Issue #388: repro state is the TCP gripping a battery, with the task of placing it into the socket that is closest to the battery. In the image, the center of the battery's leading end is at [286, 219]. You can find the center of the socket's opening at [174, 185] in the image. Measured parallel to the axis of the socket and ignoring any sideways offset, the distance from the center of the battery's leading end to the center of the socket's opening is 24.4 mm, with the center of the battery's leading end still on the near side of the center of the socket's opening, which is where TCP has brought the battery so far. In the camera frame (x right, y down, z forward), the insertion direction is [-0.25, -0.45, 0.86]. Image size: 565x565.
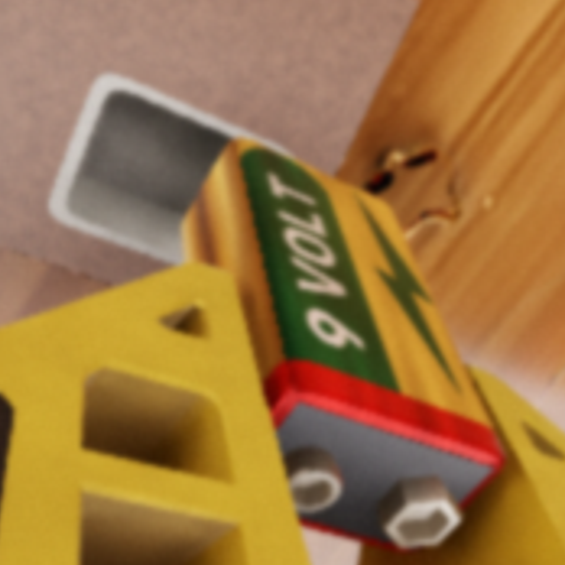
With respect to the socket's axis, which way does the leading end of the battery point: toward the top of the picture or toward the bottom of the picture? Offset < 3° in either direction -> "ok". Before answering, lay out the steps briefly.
Leading end at [286, 219]
30 mm back along its center line: [330, 371]
If it were straight, that would be at [370, 310]
The difference has a component of 61.8 px toward the bottom of the picture
At about 8.9 px/mm, that's 61.8 / 8.9 = 6.9 mm
Its back end leans asin(6.9 / 30) = 13° that way, so its leading end points toward the top of the picture
So: up

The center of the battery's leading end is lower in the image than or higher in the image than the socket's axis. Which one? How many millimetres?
higher, 1.5 mm

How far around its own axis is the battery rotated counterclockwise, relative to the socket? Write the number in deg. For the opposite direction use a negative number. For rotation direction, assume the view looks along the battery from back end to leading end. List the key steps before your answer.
Across its leading end, its midline runs from [202, 182] to [364, 252]
Matched to the socket, that would run from [201, 184] to [365, 251]
So it's rolled about 1° clockwise
So: -1

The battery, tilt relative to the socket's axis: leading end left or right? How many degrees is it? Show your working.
Leading end at [286, 219]
30 mm back along its center line: [330, 371]
If it were straight, that would be at [370, 310]
The difference has a component of 33.8 px left
At about 9.39 px/mm, that's 33.8 / 9.39 = 3.6 mm
Its back end leans asin(3.6 / 30) = 7° that way, so its leading end points right
So: right, 7°

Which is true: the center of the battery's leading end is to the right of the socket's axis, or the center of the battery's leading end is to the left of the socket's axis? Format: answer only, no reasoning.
right

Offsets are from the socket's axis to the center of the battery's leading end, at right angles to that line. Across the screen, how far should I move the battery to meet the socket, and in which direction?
10.6 mm to the left

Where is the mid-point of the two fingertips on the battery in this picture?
[309, 348]

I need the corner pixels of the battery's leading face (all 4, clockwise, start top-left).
[233, 127], [398, 205], [332, 296], [174, 232]

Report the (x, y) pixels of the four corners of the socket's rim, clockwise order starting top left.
[110, 83], [284, 159], [231, 275], [60, 212]

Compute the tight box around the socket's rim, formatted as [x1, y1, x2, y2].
[60, 83, 284, 275]

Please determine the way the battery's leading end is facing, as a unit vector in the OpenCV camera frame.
[-0.13, -0.65, 0.75]

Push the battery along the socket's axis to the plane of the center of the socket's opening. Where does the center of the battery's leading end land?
[242, 171]
